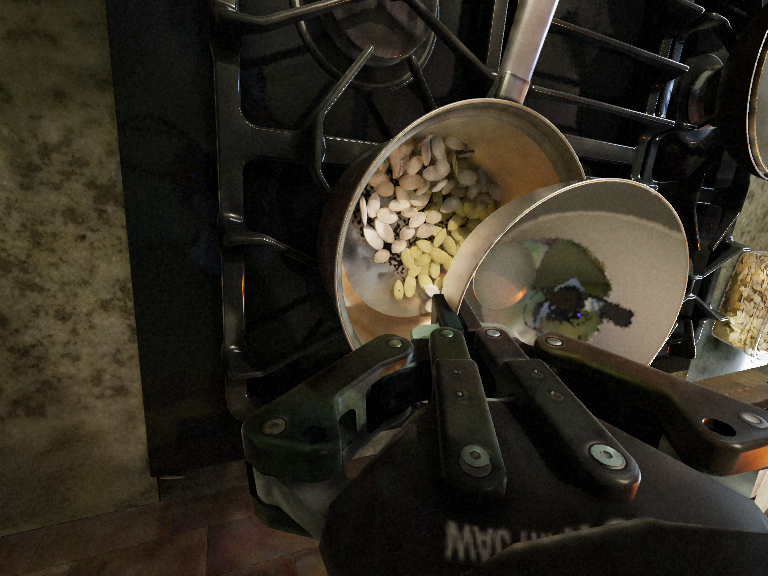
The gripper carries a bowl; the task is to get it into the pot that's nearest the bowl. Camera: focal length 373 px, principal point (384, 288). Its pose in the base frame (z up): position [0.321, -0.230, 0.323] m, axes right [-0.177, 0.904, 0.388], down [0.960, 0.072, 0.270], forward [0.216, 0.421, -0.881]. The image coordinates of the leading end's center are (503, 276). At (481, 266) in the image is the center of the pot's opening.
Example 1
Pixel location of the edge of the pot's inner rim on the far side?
(575, 300)
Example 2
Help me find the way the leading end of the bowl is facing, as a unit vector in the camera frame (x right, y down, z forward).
[-0.27, -0.36, 0.89]
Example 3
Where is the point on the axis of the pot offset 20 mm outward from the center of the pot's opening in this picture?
(504, 274)
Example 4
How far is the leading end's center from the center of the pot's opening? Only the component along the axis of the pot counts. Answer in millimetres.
9.0 mm
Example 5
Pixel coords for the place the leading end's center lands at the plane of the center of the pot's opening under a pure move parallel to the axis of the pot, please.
(493, 273)
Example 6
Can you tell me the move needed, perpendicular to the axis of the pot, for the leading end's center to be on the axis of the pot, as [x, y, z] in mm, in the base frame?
[-3.0, -10.2, 0.0]
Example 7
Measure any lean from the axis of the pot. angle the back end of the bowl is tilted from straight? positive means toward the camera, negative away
+5°
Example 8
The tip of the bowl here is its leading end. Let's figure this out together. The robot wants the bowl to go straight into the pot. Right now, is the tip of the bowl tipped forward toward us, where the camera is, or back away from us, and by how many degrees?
Back away from us, 5 degrees.
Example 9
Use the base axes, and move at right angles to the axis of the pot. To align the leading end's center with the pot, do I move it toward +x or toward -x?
-x
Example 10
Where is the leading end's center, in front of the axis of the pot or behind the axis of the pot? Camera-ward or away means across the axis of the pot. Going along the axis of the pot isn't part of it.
behind
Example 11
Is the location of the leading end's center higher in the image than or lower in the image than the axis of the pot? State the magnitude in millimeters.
lower, 1.1 mm
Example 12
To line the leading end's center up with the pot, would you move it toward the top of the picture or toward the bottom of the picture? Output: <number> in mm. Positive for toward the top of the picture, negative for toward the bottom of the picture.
1.1
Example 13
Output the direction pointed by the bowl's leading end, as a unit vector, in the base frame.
[-0.10, 0.11, -0.99]
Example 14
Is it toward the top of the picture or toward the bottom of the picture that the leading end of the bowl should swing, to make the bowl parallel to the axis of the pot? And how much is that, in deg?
down, 7 degrees
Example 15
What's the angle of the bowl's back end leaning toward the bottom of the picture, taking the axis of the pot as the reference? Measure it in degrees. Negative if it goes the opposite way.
7
